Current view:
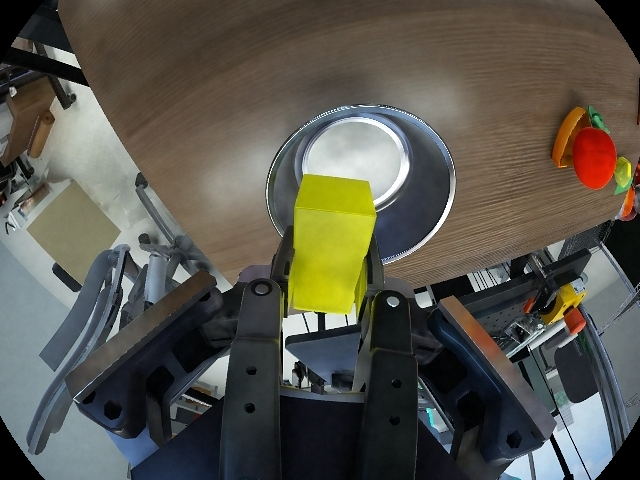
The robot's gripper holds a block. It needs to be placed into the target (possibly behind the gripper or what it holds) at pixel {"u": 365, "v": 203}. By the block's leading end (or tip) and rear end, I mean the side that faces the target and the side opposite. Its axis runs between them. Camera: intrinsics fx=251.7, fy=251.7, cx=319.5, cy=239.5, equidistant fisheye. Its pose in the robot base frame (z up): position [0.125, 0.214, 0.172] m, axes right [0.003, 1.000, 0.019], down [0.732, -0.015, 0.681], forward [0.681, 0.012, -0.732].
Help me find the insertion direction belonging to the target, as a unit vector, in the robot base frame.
[0.00, 0.00, -1.00]

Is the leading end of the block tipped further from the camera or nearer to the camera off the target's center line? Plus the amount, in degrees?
Further, 5.9°

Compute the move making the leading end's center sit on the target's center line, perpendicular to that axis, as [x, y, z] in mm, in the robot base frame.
[1.5, 22.4, 0.0]

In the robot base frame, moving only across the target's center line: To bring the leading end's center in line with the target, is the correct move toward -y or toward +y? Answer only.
+y

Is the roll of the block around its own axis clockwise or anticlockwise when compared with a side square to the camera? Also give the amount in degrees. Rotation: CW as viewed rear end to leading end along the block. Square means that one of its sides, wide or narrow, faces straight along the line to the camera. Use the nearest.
Clockwise, 2.8°

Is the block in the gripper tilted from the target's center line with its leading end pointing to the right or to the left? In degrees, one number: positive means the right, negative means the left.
4.1

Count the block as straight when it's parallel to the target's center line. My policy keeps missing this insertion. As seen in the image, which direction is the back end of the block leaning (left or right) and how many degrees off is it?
Left, 4.1 degrees

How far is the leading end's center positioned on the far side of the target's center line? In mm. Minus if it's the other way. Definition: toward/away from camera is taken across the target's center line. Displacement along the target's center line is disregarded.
-6.2

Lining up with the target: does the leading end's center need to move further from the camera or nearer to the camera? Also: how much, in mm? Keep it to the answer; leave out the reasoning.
Further, 6.2 mm

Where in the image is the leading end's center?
[330, 230]

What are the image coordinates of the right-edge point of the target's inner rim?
[452, 190]

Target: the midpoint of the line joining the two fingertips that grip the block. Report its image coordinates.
[328, 247]

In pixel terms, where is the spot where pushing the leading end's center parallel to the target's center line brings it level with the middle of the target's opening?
[327, 201]

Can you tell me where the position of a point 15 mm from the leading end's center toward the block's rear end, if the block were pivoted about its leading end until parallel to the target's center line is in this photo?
[331, 251]
